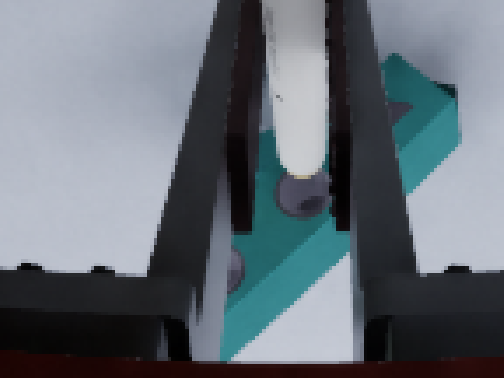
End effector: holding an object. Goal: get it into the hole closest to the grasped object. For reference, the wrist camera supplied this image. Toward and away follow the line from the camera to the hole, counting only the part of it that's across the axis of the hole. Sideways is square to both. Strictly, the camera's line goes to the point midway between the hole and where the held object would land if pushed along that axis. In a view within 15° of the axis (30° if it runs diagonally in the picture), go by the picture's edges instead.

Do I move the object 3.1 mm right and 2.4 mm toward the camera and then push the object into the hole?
No. That move goes the wrong way. Tilt the object's tail end 8° left and 6° away from the camera, pivoting on its leading end. Shift the object 3.1 mm left and 2.4 mm toward the camera. Then push it straight in.

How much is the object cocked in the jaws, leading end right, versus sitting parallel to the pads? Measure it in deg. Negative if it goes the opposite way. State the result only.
0
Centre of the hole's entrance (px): (303, 191)
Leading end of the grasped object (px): (302, 161)
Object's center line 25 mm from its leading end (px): (300, 121)
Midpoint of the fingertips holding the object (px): (295, 9)
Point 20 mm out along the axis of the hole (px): (288, 160)
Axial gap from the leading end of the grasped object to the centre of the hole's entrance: 11.4 mm
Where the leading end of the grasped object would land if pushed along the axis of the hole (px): (310, 178)
